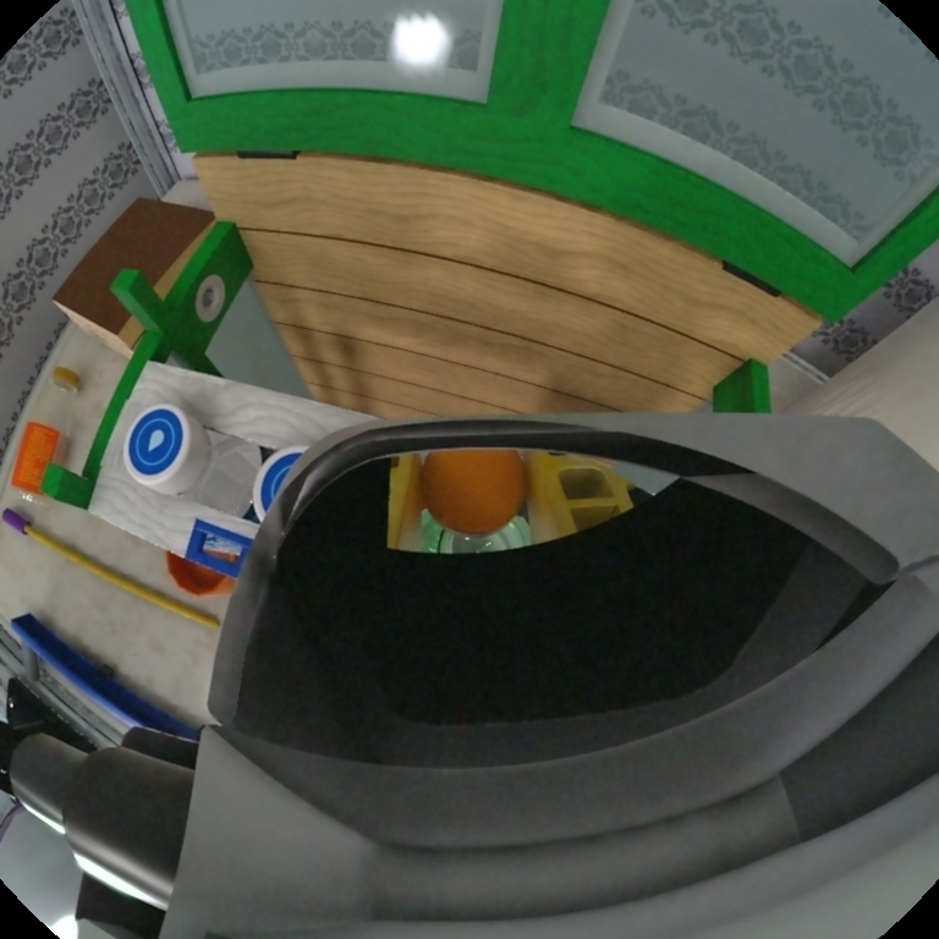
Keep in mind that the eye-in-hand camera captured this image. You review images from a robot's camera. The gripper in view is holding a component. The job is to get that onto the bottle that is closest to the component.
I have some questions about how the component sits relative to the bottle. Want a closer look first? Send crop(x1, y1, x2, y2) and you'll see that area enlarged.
crop(350, 350, 680, 680)
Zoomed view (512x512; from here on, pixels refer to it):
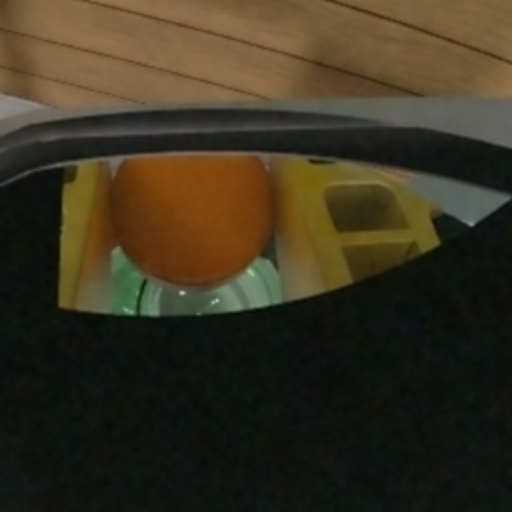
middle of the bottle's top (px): [214, 305]
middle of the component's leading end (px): [191, 215]
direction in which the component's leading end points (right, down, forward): [0.00, 0.23, 0.97]
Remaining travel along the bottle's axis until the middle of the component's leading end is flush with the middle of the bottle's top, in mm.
Unclear from nearly end-on: roughly 0 to 14 mm. A side view would settle it.
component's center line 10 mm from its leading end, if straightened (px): [197, 202]
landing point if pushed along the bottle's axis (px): [189, 219]
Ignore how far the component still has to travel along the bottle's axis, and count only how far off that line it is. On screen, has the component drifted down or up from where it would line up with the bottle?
Up
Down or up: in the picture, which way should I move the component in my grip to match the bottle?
down
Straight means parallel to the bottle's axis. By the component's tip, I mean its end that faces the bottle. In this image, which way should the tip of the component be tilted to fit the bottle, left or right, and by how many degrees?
Left, 6 degrees
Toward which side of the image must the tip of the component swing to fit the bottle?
Left
